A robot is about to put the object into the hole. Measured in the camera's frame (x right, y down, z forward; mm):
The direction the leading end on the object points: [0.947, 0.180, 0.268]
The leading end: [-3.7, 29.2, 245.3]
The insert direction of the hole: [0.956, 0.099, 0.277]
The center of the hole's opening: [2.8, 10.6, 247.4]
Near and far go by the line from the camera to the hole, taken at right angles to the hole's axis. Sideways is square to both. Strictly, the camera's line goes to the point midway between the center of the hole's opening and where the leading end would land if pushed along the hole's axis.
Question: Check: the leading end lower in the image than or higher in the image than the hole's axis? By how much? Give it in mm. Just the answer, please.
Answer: Lower, 19.2 mm

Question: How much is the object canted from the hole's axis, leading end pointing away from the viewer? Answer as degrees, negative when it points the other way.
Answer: 0

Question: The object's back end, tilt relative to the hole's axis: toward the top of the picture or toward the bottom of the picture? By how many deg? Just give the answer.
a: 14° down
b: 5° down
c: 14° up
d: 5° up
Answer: d
